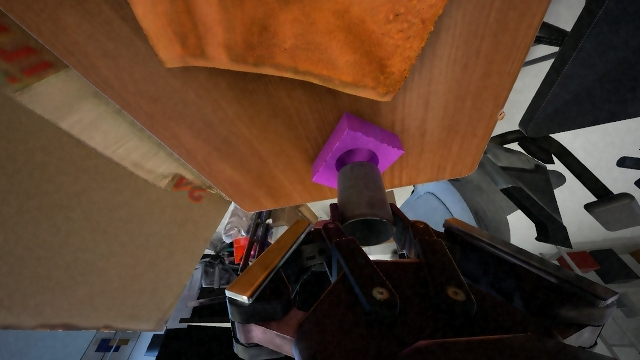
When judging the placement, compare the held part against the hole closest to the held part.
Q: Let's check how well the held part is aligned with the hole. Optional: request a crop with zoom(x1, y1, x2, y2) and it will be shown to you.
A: zoom(290, 90, 450, 250)
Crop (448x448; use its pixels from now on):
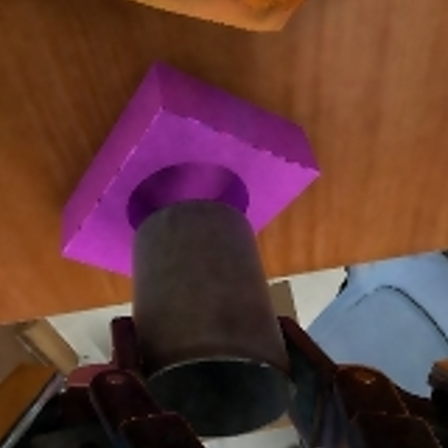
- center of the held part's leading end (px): [192, 245]
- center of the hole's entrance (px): [187, 208]
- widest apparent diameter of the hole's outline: 123 px
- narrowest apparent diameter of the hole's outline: 84 px
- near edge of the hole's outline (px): [179, 163]
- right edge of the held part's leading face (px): [254, 236]
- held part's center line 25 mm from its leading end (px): [199, 299]
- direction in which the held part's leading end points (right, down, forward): [0.05, -0.71, 0.70]
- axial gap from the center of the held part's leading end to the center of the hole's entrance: 14.3 mm
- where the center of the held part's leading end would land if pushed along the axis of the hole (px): [187, 215]
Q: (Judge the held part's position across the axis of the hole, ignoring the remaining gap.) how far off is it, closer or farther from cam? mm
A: farther, 4.1 mm
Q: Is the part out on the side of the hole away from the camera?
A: Yes
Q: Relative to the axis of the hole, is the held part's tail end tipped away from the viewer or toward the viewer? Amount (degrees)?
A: toward, 5°
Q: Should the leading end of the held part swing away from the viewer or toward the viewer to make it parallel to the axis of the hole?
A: toward
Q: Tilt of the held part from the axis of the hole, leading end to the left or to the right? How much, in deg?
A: right, 1°
